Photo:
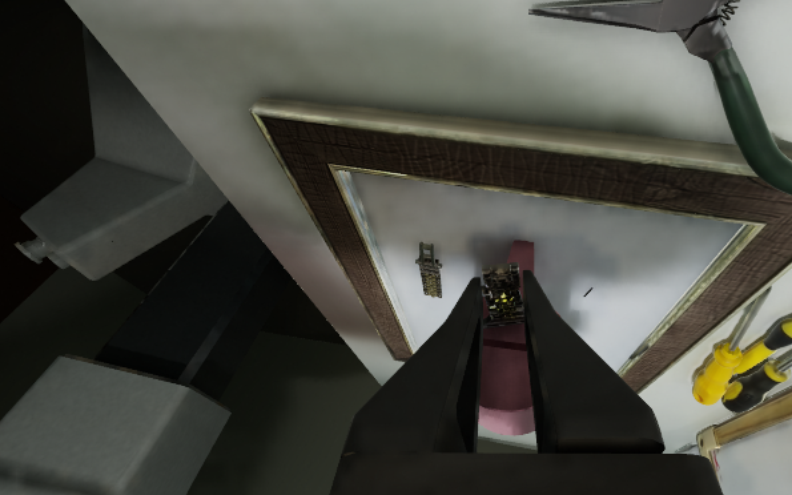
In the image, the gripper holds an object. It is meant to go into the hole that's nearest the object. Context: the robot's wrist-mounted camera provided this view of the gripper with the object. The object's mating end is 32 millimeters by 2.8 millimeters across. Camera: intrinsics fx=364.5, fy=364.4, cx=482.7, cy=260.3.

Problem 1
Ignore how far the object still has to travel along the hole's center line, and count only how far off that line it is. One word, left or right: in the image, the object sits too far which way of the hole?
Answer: right
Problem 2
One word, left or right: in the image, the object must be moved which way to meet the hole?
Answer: left
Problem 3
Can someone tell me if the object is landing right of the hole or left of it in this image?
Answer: It's landing right of it.
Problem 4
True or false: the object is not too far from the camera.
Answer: False
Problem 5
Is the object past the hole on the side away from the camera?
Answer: Yes
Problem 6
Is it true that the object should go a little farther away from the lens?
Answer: No
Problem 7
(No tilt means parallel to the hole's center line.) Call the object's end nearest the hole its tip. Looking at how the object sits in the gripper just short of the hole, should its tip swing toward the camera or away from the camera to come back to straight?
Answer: Its tip should swing 6° away from the camera.
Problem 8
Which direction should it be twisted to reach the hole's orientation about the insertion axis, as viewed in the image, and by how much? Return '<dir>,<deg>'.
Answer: clockwise,11
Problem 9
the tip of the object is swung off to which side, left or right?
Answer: right
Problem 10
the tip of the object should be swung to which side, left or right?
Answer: left
